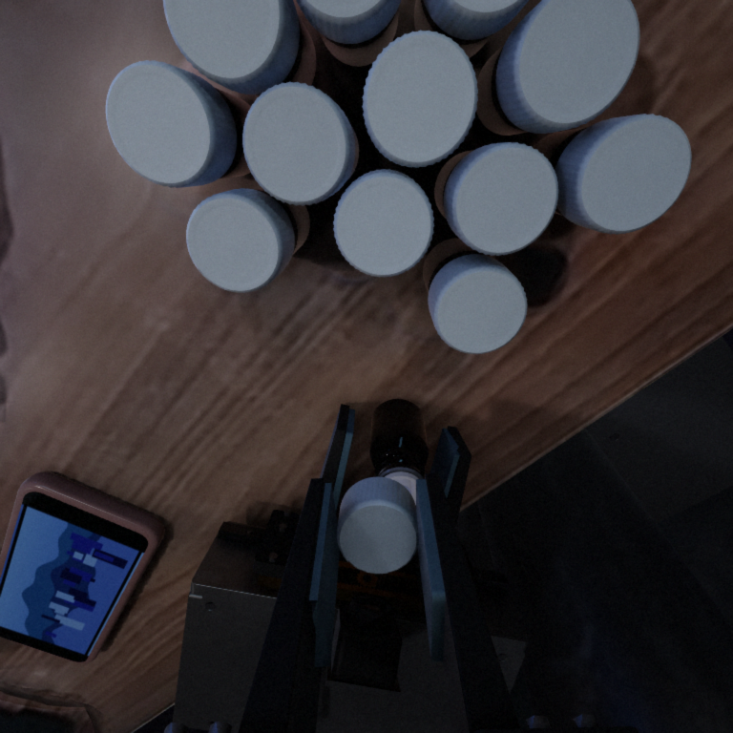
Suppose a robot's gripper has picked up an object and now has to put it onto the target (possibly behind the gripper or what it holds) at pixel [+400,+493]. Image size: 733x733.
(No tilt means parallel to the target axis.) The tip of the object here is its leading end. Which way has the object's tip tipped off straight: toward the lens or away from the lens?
Away from the lens, by 15.1°.
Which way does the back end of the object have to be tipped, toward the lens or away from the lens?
Away from the lens
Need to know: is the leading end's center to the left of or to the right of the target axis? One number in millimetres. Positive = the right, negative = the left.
-8.4
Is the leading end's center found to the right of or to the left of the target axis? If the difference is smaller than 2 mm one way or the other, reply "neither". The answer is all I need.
Left
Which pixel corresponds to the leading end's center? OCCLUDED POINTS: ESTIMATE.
(378, 511)
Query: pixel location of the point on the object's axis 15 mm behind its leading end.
(377, 537)
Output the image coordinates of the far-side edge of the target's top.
(400, 509)
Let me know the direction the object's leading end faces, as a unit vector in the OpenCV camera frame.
[0.03, -0.21, 0.98]
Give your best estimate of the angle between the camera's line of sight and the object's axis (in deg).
32.0°
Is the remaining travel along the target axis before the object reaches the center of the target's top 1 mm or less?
No
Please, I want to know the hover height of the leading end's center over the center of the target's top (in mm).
9.1 mm
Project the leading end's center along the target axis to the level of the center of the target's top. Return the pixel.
(378, 492)
